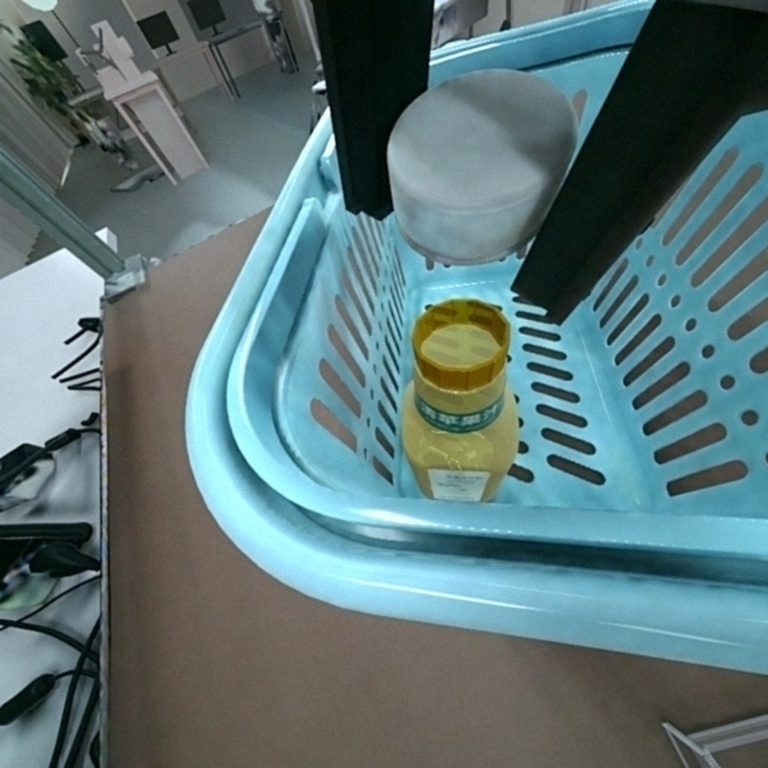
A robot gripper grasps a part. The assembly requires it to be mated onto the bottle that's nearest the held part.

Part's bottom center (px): [468, 203]
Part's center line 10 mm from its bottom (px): [473, 165]
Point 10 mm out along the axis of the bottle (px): [460, 310]
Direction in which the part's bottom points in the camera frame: [0.17, 0.25, 0.95]
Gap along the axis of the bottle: 35 mm
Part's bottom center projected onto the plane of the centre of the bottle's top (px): [464, 302]
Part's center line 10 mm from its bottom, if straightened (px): [470, 158]
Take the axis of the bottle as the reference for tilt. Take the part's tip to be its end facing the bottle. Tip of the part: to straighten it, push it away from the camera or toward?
Toward
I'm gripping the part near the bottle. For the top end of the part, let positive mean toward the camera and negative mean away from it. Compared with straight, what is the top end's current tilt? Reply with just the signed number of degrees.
16
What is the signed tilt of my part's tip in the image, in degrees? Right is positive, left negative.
-4°
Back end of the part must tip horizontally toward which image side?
Left
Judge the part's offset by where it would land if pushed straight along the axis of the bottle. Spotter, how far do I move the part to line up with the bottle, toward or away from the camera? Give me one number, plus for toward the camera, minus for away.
+14 mm
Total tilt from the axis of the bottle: 17 deg
